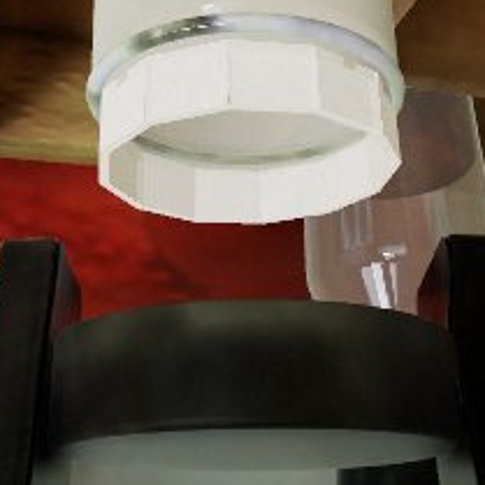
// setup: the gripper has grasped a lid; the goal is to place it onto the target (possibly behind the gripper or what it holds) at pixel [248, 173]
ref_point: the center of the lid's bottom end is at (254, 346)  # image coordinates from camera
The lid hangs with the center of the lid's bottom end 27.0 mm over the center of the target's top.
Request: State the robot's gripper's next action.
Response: Move the lid 6 mm away from the camera. Then guide it straight on.
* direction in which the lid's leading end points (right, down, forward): [-0.02, -0.91, 0.41]
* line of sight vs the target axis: 67°
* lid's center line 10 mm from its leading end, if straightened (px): (257, 427)
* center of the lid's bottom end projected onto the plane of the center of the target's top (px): (248, 156)
